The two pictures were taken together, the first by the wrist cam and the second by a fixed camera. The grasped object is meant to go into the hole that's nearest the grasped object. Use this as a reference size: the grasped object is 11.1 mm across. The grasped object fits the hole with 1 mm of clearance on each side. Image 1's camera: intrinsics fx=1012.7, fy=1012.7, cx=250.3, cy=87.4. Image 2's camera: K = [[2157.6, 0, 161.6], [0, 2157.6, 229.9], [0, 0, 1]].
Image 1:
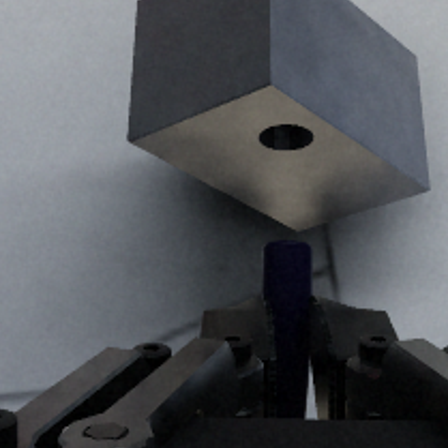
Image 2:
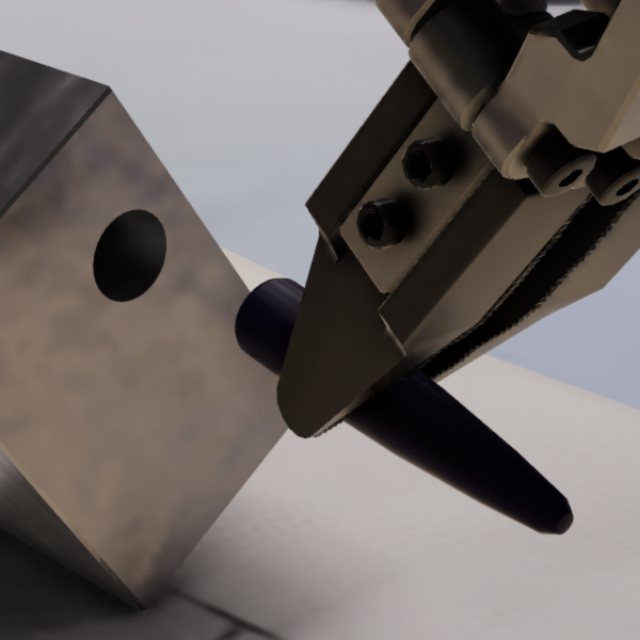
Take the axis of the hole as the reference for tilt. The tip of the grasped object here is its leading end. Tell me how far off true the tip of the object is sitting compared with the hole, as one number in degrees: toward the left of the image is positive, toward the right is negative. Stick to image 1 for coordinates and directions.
-2°

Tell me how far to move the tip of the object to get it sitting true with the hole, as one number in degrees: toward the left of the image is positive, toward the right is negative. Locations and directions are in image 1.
2°

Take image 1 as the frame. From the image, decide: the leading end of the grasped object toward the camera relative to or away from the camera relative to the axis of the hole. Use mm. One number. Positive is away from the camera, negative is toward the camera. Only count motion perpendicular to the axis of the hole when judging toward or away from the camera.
0.1

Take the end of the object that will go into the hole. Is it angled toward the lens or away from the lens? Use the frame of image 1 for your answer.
Toward the lens
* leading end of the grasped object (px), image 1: [287, 245]
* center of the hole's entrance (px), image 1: [286, 137]
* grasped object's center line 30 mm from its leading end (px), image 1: [286, 385]
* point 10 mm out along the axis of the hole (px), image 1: [287, 175]
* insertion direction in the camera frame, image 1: [0.00, -0.85, 0.52]
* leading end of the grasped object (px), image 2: [265, 313]
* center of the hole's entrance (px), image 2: [130, 255]
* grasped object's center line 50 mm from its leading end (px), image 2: [552, 515]
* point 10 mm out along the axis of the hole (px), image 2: [178, 275]
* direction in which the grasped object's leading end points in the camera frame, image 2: [-0.61, -0.43, 0.66]
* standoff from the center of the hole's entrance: 27.1 mm
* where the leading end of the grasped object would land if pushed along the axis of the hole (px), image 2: [129, 257]
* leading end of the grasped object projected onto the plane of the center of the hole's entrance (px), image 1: [285, 138]
